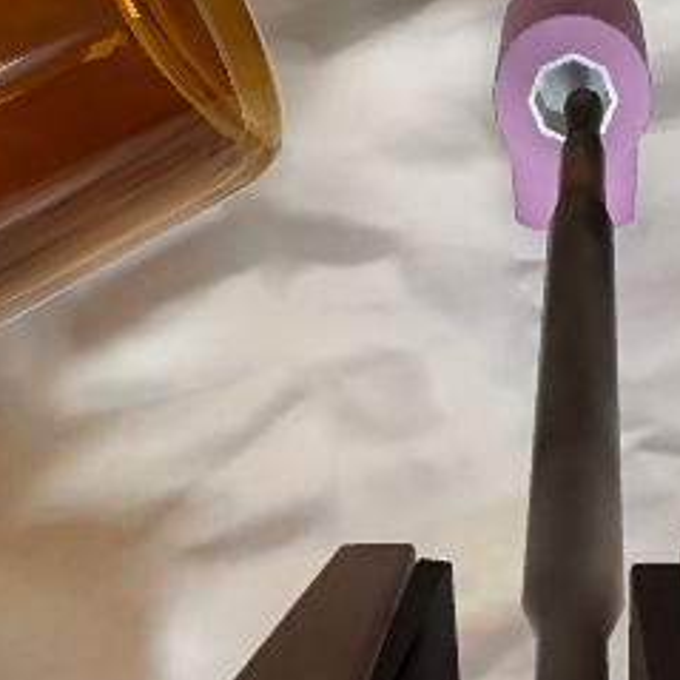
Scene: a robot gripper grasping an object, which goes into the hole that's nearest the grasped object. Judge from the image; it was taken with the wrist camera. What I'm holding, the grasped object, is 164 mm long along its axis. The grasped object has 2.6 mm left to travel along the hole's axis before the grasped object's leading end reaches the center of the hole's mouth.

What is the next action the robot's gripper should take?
It's lined up and straight, so push it straight in.

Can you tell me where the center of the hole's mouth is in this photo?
(572,100)

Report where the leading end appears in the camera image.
(583,106)

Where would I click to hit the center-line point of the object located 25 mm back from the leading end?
(582,162)

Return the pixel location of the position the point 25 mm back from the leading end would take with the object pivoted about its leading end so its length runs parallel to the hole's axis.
(585,166)

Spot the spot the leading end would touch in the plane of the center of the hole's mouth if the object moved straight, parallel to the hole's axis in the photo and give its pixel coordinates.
(583,100)
